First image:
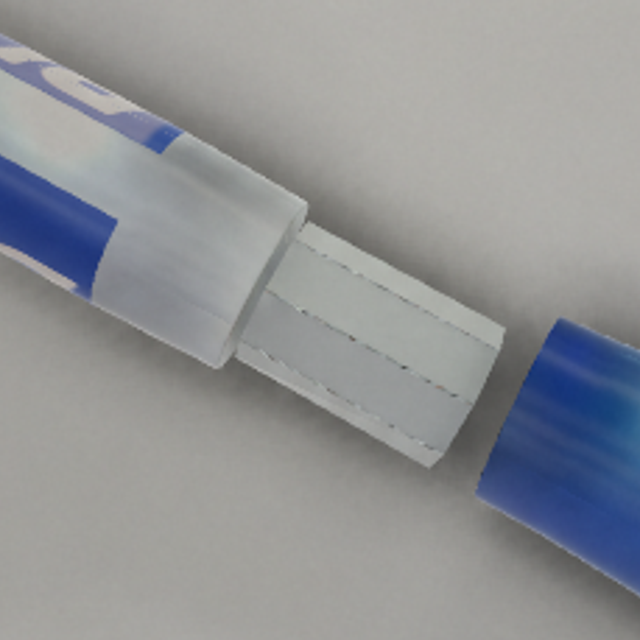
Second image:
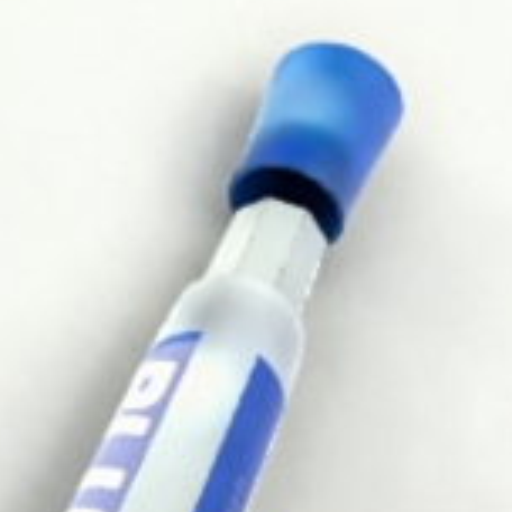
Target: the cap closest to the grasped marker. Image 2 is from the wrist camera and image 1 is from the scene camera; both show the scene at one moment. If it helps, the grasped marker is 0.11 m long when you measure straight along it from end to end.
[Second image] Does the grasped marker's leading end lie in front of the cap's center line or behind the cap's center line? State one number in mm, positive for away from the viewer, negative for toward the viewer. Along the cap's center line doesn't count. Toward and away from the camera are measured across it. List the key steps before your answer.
The second image: leading end at [277, 240], cap at [285, 208]
The first image: leading end at [467, 398], cap at [518, 406]
Let g be the gap along the axis, d the offset away from the second image's camera, and s the offset to the right in the second image
s ≈ 0.8 mm
In the second image it looks 4.2 mm out along the axis: 0.73 g + 0.68 d = 4.2
In the first image it looks 3.8 mm out along the axis: 1.0 g - 0.05 d + 0.01 s = 3.8
Solving: g = 3.9 mm, d = 2.0 mm
So: 2.0
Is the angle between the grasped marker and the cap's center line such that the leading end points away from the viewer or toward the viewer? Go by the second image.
away
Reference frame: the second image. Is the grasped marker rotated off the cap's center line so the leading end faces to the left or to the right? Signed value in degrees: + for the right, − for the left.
0
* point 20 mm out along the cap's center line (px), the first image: [295, 294]
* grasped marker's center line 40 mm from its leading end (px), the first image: [52, 168]
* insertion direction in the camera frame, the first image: [0.84, 0.40, -0.37]
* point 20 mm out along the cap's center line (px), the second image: [235, 318]
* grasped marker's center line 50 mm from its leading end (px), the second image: [160, 507]
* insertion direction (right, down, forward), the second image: [0.35, -0.70, 0.62]
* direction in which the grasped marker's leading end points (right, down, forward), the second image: [0.29, -0.58, 0.76]
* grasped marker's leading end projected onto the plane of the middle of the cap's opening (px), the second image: [286, 220]
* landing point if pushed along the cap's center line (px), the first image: [512, 420]
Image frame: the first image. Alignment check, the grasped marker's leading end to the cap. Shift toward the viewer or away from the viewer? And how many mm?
toward, 1.8 mm
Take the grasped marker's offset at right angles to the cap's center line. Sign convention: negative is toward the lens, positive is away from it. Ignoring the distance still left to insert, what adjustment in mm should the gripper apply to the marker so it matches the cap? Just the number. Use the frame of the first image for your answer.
-1.8
